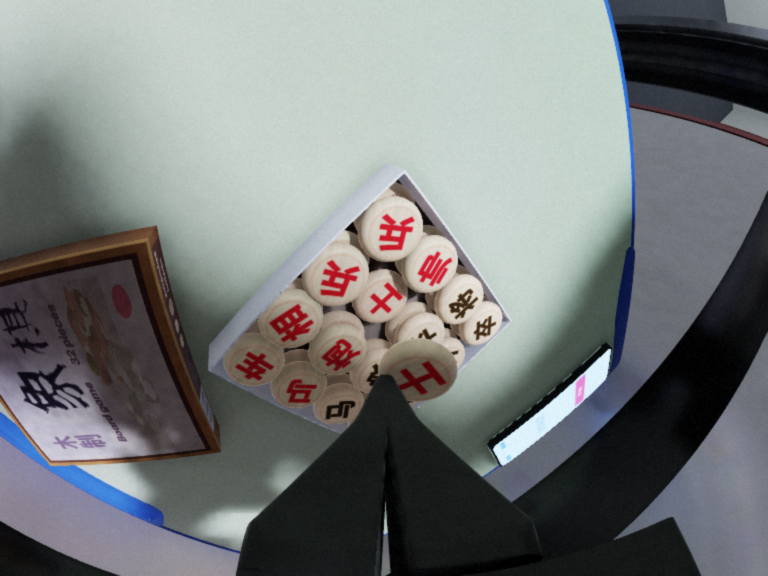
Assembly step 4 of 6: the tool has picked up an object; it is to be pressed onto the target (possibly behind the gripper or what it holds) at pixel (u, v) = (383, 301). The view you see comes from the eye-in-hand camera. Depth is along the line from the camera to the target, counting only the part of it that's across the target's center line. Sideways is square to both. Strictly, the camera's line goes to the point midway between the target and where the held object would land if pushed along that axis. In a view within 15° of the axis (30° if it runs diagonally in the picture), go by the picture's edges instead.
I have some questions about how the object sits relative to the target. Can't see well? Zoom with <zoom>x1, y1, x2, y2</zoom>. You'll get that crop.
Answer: <zoom>250, 210, 470, 430</zoom>
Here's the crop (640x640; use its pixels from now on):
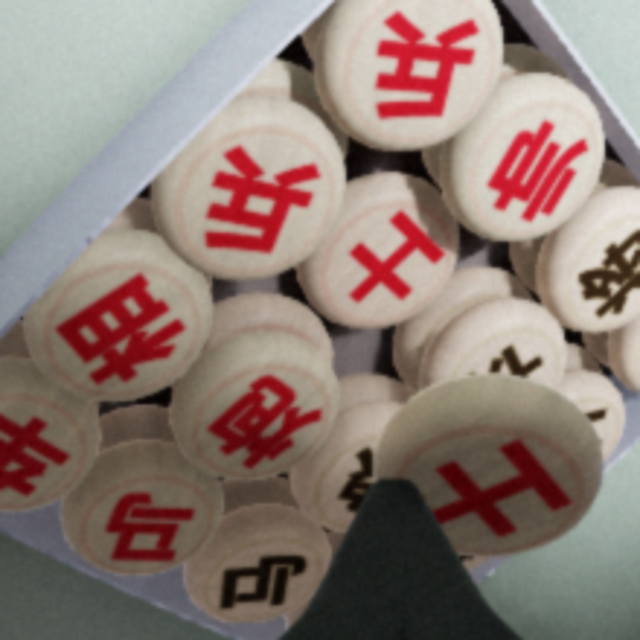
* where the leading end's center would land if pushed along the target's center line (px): (360, 264)
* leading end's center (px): (488, 445)
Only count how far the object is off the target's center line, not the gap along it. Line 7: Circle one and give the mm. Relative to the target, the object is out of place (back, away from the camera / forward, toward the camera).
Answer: Forward, toward the camera, 3 mm
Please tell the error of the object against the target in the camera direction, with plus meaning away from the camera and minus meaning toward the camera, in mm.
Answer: -3 mm
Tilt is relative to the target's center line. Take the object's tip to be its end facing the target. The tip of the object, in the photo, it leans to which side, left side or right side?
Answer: right
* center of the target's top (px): (388, 265)
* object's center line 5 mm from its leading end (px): (488, 476)
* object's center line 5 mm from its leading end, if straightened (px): (507, 472)
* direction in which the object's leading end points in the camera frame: [0.07, -0.54, 0.84]
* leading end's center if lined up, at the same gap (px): (521, 442)
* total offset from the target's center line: 5 mm
